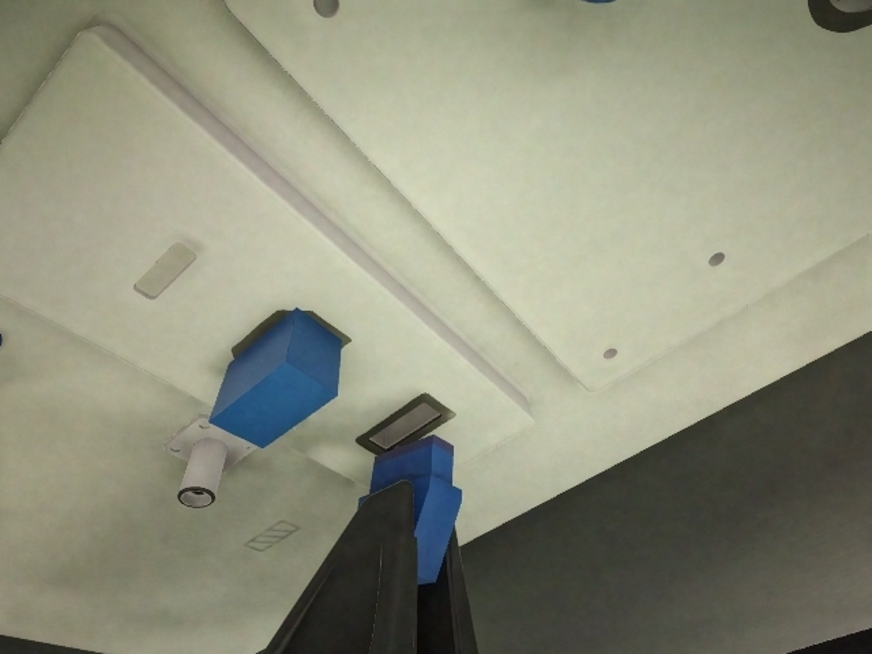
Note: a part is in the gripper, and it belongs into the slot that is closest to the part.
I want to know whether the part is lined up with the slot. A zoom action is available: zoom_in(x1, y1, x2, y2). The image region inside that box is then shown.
zoom_in(290, 330, 480, 520)
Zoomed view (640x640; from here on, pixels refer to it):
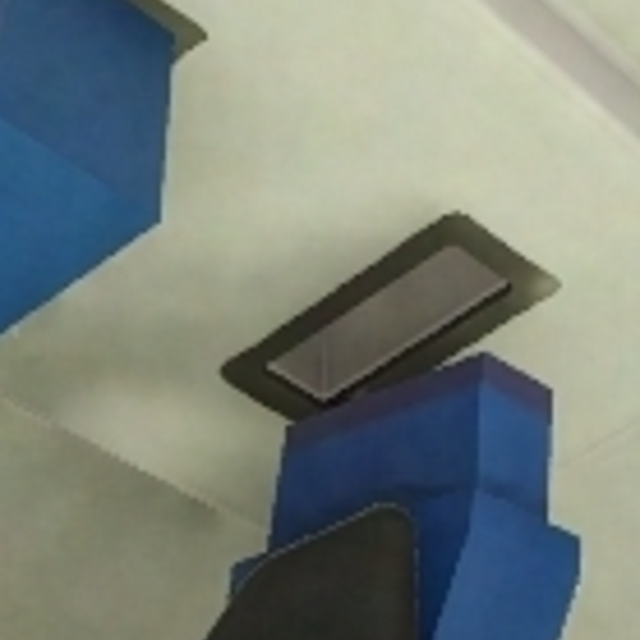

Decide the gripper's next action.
Tilt the part's tail end 11° right and 11° toward the camera, pivoting on its leading end. Turn it 4° clockwise, as seen from its tail end. Shift the part 1 mm left and 8 mm away from the camera. Then push it straight in.
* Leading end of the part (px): (415, 408)
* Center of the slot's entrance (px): (386, 330)
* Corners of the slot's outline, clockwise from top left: (256, 371), (453, 241), (517, 288), (324, 412)
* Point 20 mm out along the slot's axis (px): (410, 568)
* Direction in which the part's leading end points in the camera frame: [0.06, -0.77, 0.64]
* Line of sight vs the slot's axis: 50°
